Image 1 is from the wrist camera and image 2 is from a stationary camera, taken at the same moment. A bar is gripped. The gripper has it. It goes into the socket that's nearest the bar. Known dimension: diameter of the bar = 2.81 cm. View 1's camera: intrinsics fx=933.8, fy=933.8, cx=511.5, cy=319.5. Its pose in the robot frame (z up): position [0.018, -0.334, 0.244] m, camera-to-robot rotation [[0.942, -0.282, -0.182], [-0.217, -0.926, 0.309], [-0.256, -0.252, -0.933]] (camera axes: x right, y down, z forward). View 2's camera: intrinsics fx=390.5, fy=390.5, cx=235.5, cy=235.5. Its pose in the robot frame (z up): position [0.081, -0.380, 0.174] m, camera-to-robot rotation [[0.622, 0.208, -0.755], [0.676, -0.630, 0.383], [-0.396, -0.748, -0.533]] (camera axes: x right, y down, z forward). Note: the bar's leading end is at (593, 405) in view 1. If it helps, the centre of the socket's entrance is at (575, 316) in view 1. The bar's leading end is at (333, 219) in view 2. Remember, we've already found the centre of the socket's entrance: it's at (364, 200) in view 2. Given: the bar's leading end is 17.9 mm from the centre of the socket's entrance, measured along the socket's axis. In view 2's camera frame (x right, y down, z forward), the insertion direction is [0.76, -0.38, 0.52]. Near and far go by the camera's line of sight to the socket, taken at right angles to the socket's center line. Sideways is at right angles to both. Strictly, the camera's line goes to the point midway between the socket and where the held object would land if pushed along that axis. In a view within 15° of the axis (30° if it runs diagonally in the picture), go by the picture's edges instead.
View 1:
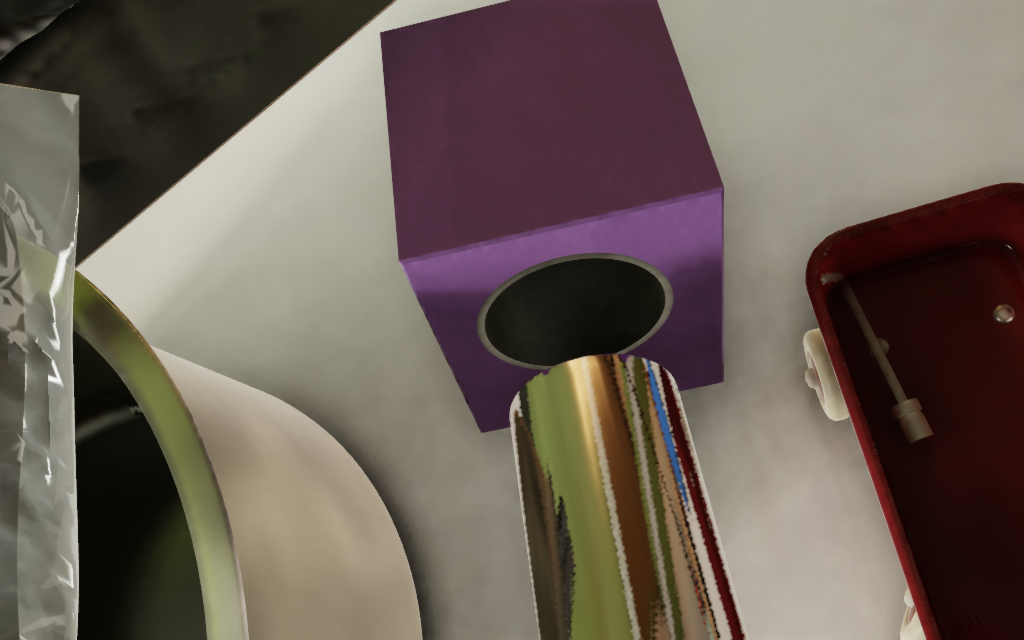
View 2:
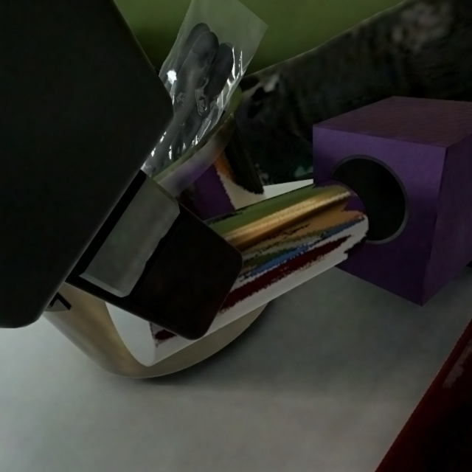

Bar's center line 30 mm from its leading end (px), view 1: (628, 574)
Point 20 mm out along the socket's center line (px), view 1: (596, 415)
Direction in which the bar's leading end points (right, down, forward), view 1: [-0.11, -0.76, 0.64]
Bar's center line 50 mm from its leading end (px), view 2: (219, 269)
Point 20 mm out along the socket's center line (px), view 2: (329, 220)
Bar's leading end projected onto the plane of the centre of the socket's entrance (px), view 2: (363, 201)
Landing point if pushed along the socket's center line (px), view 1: (575, 317)
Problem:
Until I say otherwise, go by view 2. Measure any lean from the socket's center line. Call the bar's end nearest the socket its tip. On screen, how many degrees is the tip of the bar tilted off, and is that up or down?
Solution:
4°, down
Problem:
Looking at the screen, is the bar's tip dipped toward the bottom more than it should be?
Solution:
Yes
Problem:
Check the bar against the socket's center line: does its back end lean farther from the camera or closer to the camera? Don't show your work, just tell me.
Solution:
Closer
